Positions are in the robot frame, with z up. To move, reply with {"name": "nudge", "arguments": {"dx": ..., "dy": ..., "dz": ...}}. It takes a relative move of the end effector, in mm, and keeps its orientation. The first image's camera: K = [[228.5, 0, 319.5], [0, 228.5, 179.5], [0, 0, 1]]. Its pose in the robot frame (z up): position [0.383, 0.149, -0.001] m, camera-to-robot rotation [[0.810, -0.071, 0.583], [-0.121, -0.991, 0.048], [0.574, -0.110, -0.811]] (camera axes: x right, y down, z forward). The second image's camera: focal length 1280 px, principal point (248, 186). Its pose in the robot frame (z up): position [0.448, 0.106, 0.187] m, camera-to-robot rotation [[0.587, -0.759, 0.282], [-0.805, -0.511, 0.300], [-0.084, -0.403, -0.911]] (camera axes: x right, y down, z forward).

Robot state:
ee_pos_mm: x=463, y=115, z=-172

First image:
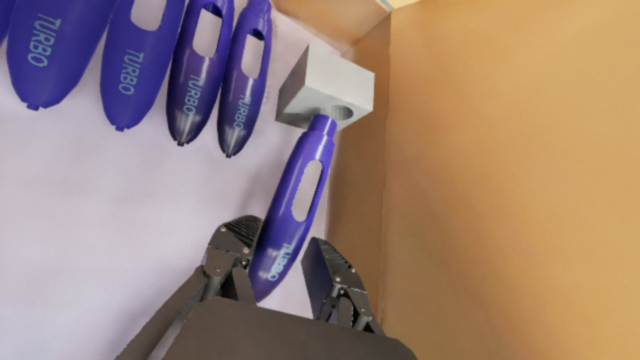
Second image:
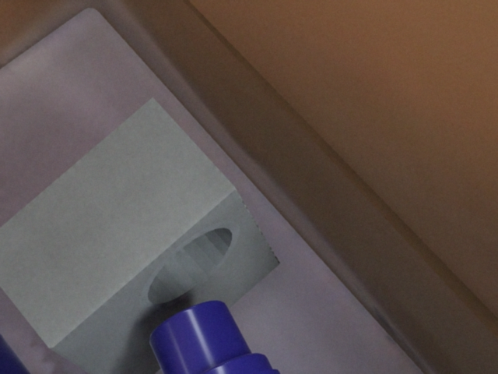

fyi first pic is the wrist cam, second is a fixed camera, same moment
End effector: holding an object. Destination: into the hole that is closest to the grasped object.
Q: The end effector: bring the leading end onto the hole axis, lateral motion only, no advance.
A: {"name": "nudge", "arguments": {"dx": 10, "dy": -3, "dz": 3}}
